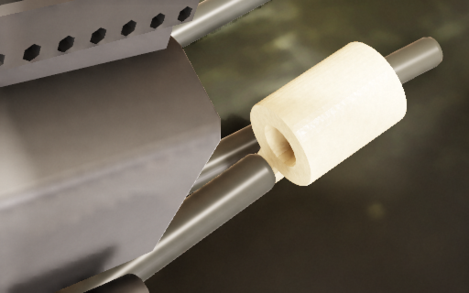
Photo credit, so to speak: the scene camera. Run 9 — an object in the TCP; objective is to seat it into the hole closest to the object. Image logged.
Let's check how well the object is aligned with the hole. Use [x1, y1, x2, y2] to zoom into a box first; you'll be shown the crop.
[170, 90, 360, 280]
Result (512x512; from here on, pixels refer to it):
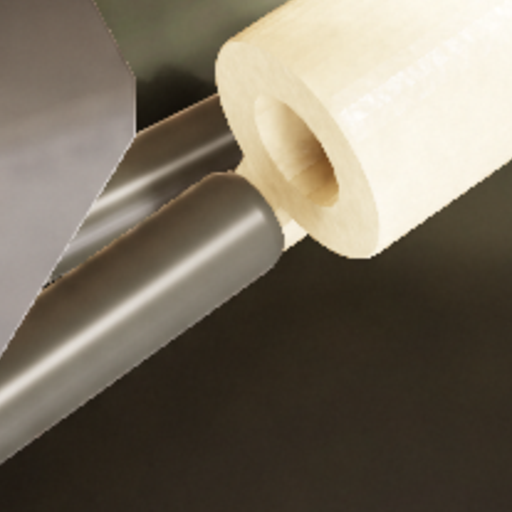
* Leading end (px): (252, 212)
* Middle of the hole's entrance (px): (295, 151)
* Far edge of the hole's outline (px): (275, 165)
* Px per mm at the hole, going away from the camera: 3.1
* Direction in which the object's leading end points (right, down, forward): [0.77, -0.53, 0.36]
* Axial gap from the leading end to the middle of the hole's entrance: 0.0083 m
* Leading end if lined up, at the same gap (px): (241, 188)
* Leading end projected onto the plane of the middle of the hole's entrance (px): (306, 175)

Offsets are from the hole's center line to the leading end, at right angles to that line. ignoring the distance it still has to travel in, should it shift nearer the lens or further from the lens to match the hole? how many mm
nearer the lens, 1.5 mm

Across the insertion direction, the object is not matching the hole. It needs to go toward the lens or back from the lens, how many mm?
Toward the lens, 1.5 mm.
